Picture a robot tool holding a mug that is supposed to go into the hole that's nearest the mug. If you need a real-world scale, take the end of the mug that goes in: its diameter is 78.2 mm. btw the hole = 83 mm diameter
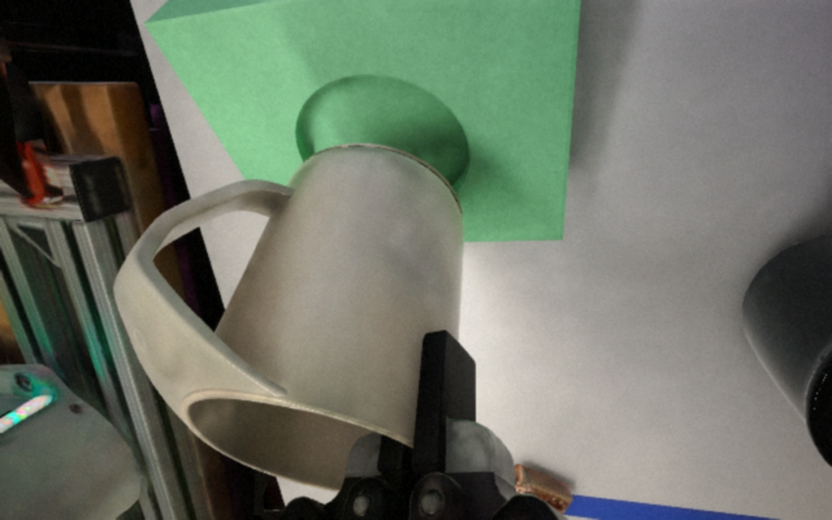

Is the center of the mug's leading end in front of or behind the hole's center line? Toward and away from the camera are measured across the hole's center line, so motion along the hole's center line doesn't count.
Behind
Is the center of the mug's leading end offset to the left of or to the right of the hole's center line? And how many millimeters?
Right, 4 mm
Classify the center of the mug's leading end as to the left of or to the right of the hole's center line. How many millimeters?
Right, 4 mm
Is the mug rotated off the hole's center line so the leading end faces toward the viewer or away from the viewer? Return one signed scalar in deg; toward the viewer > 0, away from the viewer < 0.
-2.2
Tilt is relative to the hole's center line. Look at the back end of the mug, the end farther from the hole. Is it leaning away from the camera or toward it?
Toward it
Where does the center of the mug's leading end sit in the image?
(376, 214)
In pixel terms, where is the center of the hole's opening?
(382, 156)
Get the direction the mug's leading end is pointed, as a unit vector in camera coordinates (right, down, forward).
[0.13, -0.77, 0.63]
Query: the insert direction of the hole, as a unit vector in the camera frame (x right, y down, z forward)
[0.14, -0.79, 0.60]
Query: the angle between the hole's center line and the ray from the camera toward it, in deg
41.3°
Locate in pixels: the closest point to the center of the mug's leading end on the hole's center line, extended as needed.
(367, 206)
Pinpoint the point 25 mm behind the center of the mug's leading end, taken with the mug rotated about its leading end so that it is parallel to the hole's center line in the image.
(364, 259)
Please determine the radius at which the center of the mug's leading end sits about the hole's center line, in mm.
6 mm
